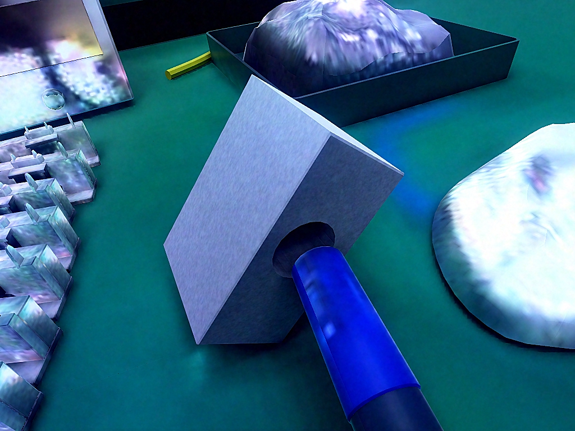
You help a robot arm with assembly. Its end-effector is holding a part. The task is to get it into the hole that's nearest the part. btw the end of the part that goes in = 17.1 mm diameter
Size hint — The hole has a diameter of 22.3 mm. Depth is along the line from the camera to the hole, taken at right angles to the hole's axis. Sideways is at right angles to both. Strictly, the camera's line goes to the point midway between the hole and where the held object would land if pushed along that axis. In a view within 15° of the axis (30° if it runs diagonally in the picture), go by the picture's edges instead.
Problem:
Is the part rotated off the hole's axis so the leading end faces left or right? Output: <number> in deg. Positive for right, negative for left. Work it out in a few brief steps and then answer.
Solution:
Leading end at [316, 263]
30 mm back along its center line: [360, 354]
If it were straight, that would be at [378, 344]
The difference has a component of 21.0 px left
At about 4.13 px/mm, that's 21.0 / 4.13 = 5.1 mm
Its tail end leans asin(5.1 / 30) = 10° that way, so its leading end points right
=> +10
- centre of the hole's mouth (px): [304, 250]
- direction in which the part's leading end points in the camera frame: [-0.29, -0.63, 0.72]
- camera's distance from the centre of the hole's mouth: 11.3 cm
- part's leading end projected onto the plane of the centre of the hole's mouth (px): [305, 250]
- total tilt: 10°
